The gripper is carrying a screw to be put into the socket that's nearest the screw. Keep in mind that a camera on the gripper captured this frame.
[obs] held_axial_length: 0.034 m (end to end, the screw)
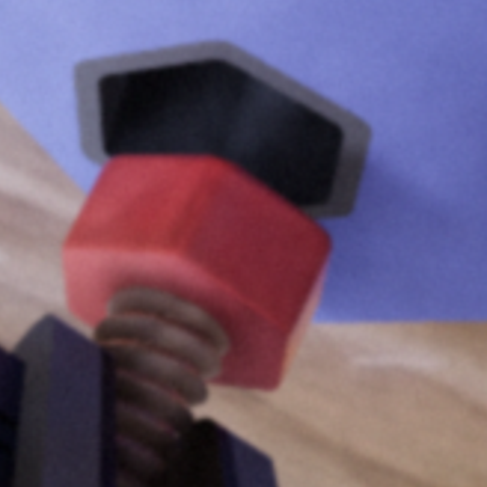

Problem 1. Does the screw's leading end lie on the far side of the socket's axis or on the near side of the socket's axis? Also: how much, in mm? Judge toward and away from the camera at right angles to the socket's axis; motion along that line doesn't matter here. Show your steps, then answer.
Leading end at (221, 218), socket at (216, 142)
Gap along the axis ≈ 7.7 mm
Pushed straight in, it lands at (242, 150)
Its miss has a component of 0.6 px to the far side
Scale that way ≈ 5.6 px/mm
Offset = 0.6 / 5.6 = 0.1 mm
Final answer: 0.1 mm to the far side
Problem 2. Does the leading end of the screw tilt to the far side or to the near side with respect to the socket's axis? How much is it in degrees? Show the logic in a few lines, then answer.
If it were straight, the screw would be seen about 61° from end-on
It's seen about 61° from end-on
Its back end leans 61 - 61 = 0°
Final answer: 0°
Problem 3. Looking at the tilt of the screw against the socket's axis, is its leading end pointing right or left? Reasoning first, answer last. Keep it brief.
Leading end at (221, 218)
20 mm back along its center line: (135, 395)
If it were straight, that would be at (163, 406)
The difference has a component of 30.1 px left
At about 10.96 px/mm, that's 30.1 / 10.96 = 2.7 mm
Its back end leans asin(2.7 / 20) = 8° that way, so its leading end points right
Final answer: Right
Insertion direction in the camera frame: [0.31, -0.91, 0.27]
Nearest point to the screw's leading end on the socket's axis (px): (195, 210)
